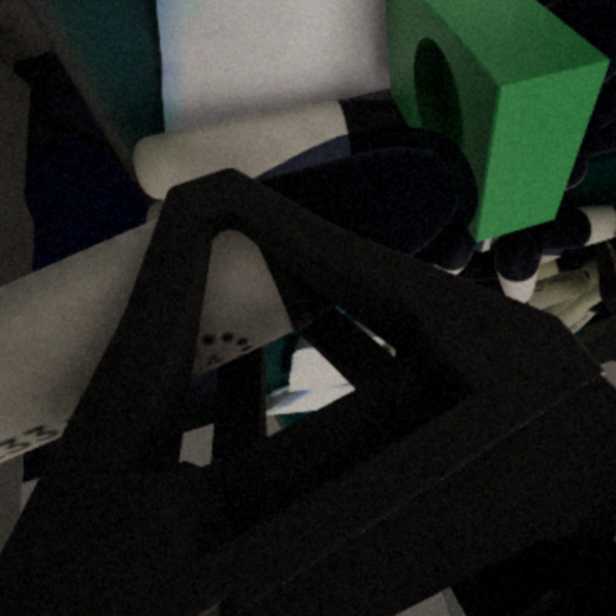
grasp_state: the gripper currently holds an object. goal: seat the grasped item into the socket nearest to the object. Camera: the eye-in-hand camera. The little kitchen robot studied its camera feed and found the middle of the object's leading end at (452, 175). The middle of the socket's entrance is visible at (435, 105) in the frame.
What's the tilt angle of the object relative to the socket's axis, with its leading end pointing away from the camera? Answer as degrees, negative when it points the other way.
11
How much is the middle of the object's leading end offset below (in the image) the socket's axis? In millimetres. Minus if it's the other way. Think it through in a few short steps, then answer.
Leading end at (452, 175), socket at (435, 105)
Gap along the axis ≈ 6.9 mm
Pushed straight in, it lands at (475, 169)
Its miss has a component of 71.9 px down in the image
Scale that way ≈ 3.39 px/mm
Offset = 71.9 / 3.39 = 21.2 mm
So: 21.2
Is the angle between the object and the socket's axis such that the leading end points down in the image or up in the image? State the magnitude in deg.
7° up
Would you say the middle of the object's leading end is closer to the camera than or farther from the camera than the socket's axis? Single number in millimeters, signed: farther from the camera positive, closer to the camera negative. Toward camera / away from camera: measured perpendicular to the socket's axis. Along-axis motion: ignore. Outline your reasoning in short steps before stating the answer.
Leading end at (452, 175), socket at (435, 105)
Gap along the axis ≈ 6.9 mm
Pushed straight in, it lands at (475, 169)
Its miss has a component of 24.4 px closer to the camera
Scale that way ≈ 1.17 px/mm
Offset = 24.4 / 1.17 = 20.9 mm
So: -20.9
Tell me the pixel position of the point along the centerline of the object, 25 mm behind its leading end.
(373, 210)
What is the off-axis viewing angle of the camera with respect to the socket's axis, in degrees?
71
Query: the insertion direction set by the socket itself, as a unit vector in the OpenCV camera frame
[0.95, -0.27, 0.16]
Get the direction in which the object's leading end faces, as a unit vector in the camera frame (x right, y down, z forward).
[0.86, -0.39, 0.32]
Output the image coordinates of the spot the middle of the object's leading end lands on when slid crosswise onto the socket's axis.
(415, 110)
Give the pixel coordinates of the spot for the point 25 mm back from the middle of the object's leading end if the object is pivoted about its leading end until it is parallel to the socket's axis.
(366, 199)
